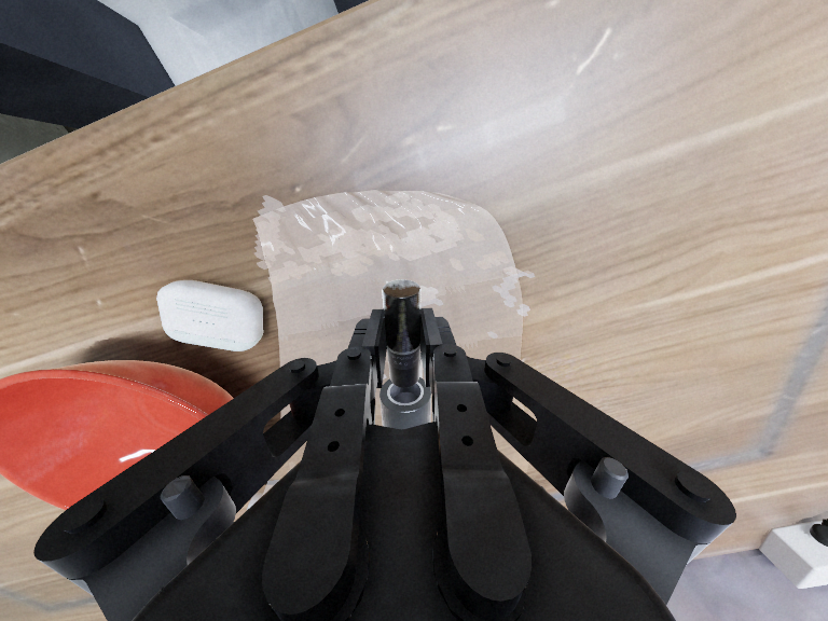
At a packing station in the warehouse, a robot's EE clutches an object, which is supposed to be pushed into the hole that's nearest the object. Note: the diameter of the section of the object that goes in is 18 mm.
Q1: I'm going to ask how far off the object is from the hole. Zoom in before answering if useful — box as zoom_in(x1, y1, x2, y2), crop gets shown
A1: zoom_in(310, 230, 530, 450)
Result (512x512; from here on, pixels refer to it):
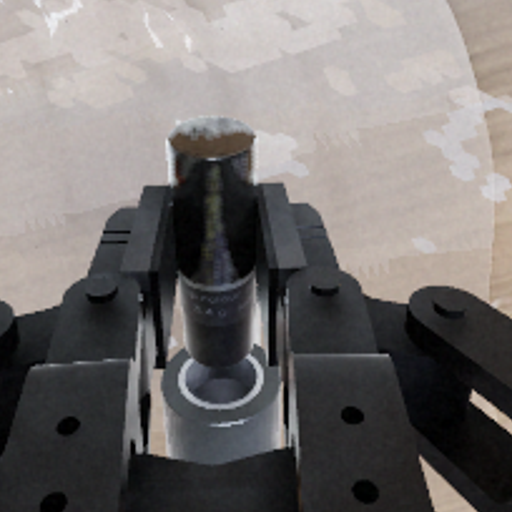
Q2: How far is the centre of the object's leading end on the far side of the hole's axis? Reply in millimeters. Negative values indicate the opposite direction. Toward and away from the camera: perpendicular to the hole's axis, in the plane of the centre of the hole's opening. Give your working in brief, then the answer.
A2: Leading end at (219, 342), hole at (221, 376)
Gap along the axis ≈ 15.9 mm
Pushed straight in, it lands at (221, 387)
Its miss has a component of 11.5 px closer to the camera
Scale that way ≈ 2.67 px/mm
Offset = 11.5 / 2.67 = 4.3 mm
Answer: -4.3
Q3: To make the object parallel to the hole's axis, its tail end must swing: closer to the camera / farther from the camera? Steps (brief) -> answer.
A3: Leading end at (219, 342)
50 mm back along its center line: (213, 183)
If it were straight, that would be at (213, 166)
The difference has a component of 14.3 px closer to the camera
At about 1.9 px/mm, that's 14.3 / 1.9 = 7.5 mm
Its tail end leans asin(7.5 / 50) = 9° that way, so its leading end points farther from the camera
Answer: farther
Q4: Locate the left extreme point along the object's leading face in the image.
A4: (184, 343)
